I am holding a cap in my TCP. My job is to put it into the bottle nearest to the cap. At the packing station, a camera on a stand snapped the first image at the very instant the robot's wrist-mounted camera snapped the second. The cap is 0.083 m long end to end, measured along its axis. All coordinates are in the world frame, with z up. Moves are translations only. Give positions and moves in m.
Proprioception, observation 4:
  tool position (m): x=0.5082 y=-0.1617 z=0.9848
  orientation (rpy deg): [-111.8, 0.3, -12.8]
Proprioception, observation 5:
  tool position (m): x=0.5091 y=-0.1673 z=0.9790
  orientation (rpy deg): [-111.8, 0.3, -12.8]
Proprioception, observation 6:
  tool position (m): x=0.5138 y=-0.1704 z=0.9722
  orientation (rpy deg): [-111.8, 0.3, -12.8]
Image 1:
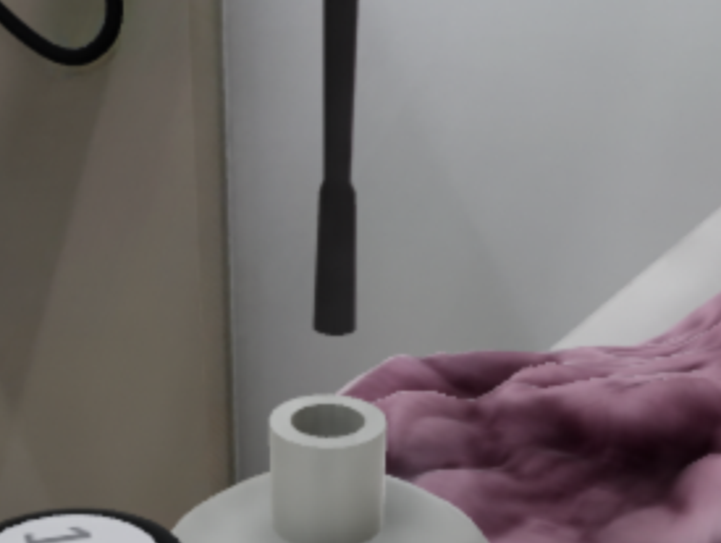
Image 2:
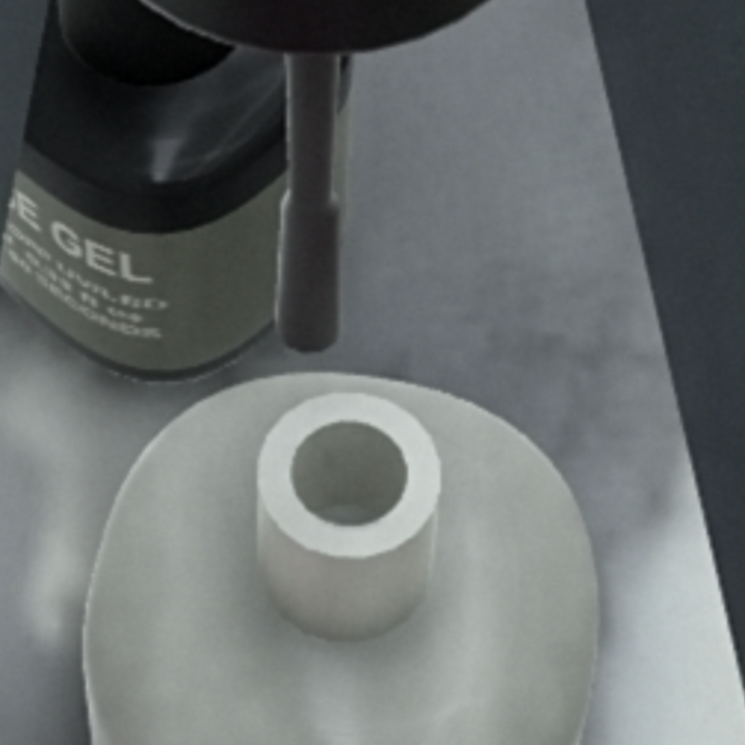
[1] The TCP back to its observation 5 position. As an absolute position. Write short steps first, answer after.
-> Now at x=0.5138 y=-0.1704 z=0.9722
Move by x=-0.0047 y=0.0031 z=0.0068
x: 0.5138 - 0.0047 = 0.5091
y: -0.1704 + 0.0031 = -0.1673
z: 0.9722 + 0.0068 = 0.9790
=> x=0.5091 y=-0.1673 z=0.9790
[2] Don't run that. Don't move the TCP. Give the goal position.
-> x=0.5138 y=-0.1704 z=0.9722
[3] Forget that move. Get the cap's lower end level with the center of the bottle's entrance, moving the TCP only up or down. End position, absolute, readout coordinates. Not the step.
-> x=0.5138 y=-0.1704 z=0.9610
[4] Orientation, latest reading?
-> [-111.8, 0.3, -12.8]
